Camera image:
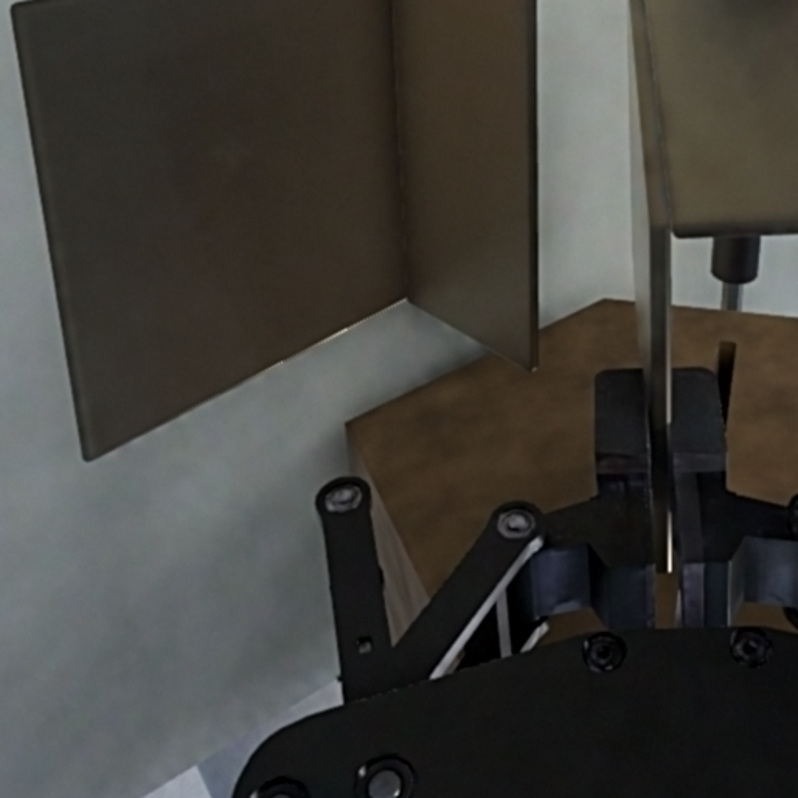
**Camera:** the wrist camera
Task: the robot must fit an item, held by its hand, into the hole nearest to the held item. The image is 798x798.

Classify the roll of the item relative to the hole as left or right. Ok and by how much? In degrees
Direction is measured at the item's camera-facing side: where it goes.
Right, 11.8 deg
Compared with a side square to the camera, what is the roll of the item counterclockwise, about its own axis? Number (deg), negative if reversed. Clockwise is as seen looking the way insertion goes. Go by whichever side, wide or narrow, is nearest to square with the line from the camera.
2.6
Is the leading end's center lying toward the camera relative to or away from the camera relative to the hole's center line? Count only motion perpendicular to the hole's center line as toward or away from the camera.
Away
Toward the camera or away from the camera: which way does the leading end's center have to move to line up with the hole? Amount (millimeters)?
Toward, 1.8 mm
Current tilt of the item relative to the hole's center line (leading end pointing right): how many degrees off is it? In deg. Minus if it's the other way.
0.5
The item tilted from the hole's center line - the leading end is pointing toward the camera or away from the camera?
Away
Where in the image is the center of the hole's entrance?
(709, 466)
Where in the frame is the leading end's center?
(648, 386)
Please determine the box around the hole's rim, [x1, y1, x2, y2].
[671, 340, 737, 647]
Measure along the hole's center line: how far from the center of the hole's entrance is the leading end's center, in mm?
16.6 mm
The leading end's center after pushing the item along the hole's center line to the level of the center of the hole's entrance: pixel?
(648, 456)
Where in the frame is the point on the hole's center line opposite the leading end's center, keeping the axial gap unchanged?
(711, 394)
